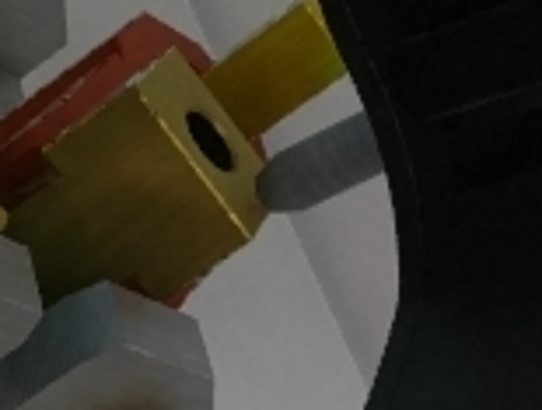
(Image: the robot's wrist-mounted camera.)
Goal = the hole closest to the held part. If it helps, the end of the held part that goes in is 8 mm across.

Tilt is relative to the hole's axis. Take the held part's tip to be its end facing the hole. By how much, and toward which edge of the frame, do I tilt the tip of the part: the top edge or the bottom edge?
9° toward the bottom edge
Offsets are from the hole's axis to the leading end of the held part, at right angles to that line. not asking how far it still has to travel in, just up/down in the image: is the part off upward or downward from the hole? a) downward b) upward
a
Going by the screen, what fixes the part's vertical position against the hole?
Bring it higher
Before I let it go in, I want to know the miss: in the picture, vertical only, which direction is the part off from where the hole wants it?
Down
